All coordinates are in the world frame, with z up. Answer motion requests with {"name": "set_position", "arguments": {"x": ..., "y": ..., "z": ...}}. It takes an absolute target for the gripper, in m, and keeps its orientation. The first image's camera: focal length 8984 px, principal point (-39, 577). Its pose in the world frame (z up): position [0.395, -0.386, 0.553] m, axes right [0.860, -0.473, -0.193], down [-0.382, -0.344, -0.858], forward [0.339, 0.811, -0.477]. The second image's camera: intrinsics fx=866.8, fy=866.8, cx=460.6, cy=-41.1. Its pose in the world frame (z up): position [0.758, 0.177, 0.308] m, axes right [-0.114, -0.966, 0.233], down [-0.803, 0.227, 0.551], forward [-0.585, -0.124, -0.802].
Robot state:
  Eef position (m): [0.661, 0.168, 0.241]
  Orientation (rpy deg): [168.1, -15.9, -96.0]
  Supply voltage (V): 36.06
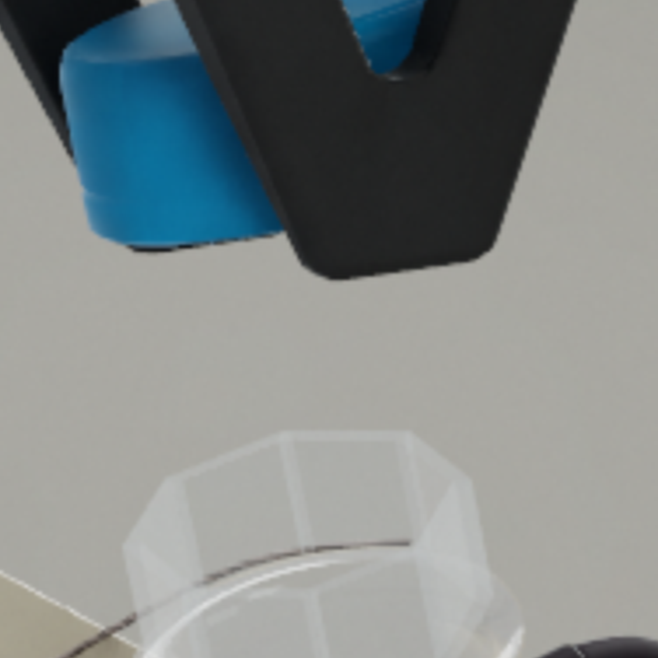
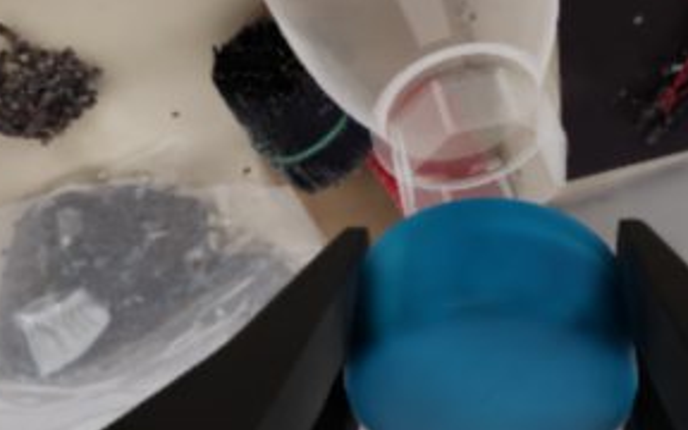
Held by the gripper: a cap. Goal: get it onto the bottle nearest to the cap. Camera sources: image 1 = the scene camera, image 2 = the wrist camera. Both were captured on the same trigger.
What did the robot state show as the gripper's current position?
[0.661, 0.168, 0.241]
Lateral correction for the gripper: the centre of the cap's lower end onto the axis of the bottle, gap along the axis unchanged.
{"name": "set_position", "arguments": {"x": 0.653, "y": 0.163, "z": 0.241}}
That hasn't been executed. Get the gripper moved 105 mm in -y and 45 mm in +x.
{"name": "set_position", "arguments": {"x": 0.706, "y": 0.063, "z": 0.241}}
